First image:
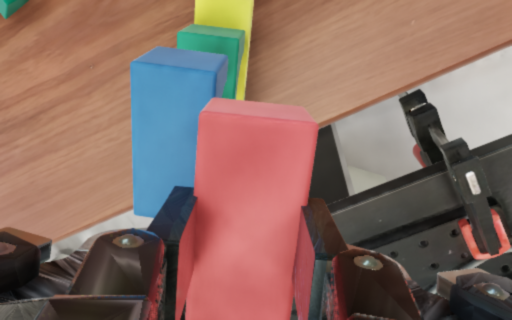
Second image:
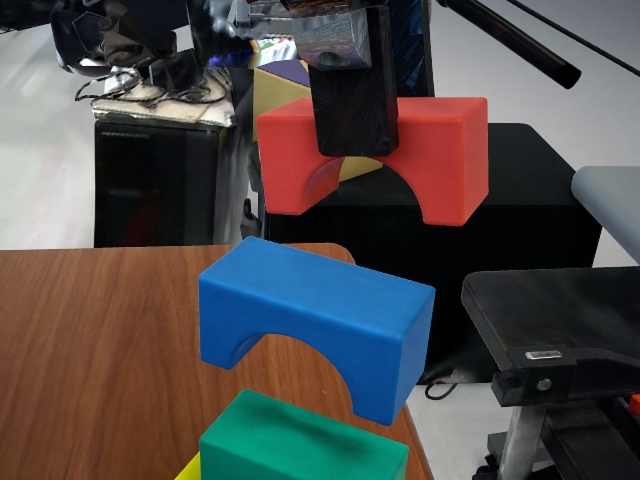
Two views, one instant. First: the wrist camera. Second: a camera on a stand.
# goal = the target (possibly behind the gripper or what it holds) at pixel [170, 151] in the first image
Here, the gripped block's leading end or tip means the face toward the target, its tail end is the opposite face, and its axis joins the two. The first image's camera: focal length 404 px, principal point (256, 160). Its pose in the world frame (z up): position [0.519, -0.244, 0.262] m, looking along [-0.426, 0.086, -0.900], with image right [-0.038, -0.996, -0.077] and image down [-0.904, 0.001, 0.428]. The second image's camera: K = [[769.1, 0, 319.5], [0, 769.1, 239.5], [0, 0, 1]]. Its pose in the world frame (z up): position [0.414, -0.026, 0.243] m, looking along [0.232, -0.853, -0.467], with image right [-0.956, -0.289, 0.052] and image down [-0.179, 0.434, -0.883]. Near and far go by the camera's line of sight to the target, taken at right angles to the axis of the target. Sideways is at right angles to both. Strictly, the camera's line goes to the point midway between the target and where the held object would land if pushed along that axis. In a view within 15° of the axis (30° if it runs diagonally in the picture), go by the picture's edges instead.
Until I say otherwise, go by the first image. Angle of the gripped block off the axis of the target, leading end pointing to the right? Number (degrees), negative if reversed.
-1
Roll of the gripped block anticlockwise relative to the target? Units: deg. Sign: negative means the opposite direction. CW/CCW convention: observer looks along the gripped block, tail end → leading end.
1
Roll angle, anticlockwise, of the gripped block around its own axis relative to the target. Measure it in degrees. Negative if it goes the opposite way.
1
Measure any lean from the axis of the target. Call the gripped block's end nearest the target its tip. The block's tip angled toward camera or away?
away
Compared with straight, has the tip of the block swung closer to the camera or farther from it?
farther
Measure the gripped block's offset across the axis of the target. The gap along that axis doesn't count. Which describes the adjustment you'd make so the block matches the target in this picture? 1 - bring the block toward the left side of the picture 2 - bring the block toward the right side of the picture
1
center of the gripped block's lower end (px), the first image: (248, 192)
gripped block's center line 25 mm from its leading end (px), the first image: (247, 224)
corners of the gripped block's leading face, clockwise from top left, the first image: (211, 96), (305, 106), (281, 276), (198, 268)
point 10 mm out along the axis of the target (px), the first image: (162, 163)
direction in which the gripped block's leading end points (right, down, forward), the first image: [-0.01, -0.27, 0.96]
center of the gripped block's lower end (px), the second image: (377, 204)
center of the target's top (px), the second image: (317, 280)
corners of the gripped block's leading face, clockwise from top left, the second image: (264, 214), (307, 186), (489, 195), (463, 228)
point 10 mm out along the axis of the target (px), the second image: (318, 248)
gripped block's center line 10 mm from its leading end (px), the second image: (375, 172)
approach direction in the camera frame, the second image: [-0.05, 0.88, 0.47]
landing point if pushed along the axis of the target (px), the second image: (373, 241)
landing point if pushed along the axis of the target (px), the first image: (251, 174)
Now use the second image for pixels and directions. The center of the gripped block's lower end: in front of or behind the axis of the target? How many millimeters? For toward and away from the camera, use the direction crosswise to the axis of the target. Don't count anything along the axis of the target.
behind, 26 mm
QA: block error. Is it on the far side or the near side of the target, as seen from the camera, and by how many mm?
Far side, 26 mm
